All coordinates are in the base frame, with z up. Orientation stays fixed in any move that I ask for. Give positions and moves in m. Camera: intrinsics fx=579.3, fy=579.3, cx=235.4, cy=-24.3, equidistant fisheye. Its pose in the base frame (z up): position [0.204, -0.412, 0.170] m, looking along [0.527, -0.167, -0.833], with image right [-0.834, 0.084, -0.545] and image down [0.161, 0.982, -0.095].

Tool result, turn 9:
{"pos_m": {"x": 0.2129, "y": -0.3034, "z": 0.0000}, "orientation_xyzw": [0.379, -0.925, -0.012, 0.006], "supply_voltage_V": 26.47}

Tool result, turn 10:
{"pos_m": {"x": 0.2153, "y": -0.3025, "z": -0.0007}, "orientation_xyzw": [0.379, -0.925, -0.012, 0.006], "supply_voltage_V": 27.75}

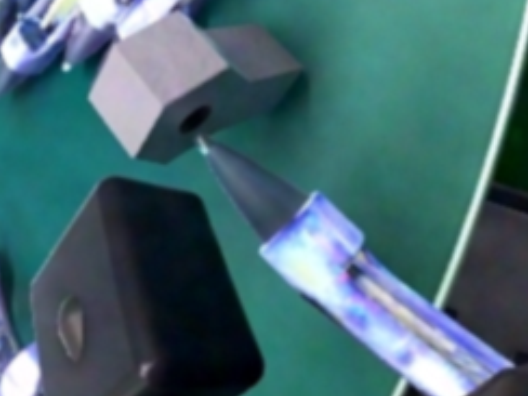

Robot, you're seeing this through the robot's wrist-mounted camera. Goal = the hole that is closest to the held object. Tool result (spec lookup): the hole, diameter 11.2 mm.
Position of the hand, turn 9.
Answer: {"x": 0.2129, "y": -0.3034, "z": 0.0000}
